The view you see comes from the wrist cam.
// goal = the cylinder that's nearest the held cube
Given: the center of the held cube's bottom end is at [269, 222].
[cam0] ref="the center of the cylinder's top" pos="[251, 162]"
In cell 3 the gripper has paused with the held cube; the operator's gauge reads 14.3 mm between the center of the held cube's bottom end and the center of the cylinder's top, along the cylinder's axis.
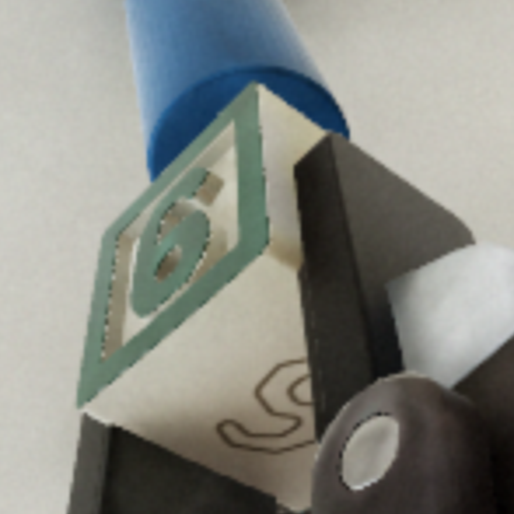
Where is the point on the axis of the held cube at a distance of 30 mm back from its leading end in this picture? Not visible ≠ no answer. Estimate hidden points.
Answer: [286, 402]
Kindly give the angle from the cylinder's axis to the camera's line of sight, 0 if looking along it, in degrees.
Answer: 34°
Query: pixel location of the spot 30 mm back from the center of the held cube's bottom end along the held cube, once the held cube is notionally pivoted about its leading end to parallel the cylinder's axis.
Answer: [331, 393]
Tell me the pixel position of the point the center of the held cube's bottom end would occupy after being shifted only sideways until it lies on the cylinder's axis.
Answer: [273, 222]
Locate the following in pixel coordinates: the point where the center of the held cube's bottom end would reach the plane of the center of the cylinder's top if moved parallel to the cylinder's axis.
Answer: [247, 162]
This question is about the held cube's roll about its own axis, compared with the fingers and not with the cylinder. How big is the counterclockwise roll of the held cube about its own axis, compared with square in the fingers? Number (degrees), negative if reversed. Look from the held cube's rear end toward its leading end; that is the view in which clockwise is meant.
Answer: -1
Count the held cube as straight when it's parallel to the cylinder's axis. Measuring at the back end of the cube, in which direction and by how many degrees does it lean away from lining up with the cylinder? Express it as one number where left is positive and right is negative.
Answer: +8°
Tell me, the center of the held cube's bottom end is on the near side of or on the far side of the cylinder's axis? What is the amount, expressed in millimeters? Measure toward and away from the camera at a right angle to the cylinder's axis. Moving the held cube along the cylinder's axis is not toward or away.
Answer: 0 mm
